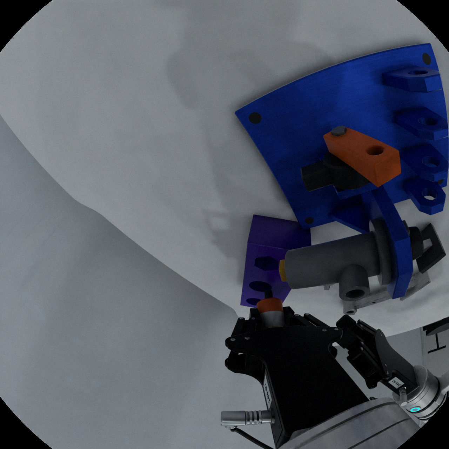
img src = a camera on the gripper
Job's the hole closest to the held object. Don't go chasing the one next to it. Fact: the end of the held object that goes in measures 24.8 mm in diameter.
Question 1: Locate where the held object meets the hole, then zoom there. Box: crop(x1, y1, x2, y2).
crop(220, 260, 320, 360)
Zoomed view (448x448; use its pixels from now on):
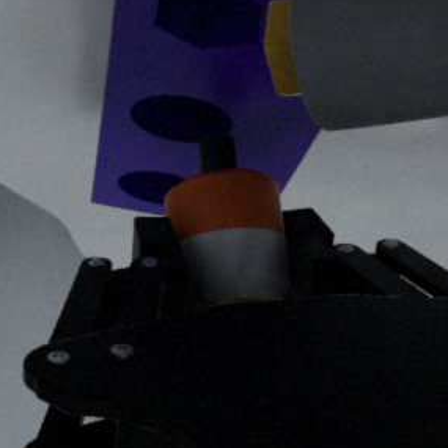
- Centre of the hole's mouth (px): x=181, y=119
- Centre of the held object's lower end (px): x=215, y=140
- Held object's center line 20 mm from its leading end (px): x=223, y=216
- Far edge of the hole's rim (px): x=178, y=141
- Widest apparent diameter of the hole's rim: 103 px
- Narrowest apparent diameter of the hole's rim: 46 px
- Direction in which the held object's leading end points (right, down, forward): [0.02, -0.70, 0.71]
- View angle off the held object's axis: 65°
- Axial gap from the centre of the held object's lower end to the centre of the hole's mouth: 5.9 mm
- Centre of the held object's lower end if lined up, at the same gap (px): x=177, y=140
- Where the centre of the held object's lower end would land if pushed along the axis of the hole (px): x=219, y=118
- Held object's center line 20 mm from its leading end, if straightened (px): x=204, y=215
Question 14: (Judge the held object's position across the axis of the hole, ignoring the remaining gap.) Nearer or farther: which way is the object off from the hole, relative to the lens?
Nearer
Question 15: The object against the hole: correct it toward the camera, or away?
away
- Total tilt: 13°
